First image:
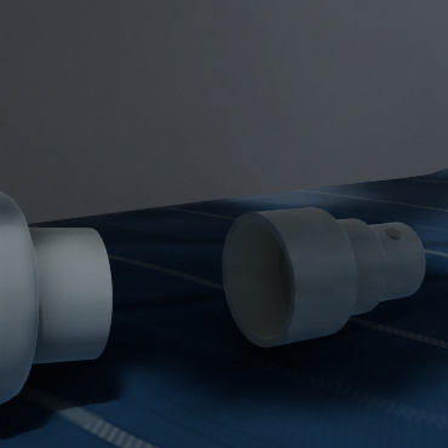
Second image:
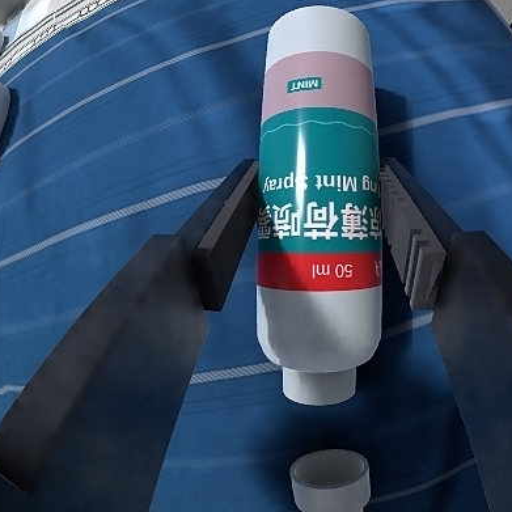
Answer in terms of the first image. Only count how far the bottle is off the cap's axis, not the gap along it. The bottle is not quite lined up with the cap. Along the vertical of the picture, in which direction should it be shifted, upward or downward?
Downward

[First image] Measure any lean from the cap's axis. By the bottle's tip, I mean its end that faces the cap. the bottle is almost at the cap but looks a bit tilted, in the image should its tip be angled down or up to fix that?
its tip should be angled up.

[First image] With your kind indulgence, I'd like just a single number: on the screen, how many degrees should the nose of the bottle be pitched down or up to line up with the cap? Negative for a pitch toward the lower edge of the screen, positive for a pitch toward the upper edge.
+6.1°

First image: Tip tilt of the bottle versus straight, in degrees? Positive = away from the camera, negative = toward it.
-4.3°

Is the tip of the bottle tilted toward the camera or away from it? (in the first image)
toward
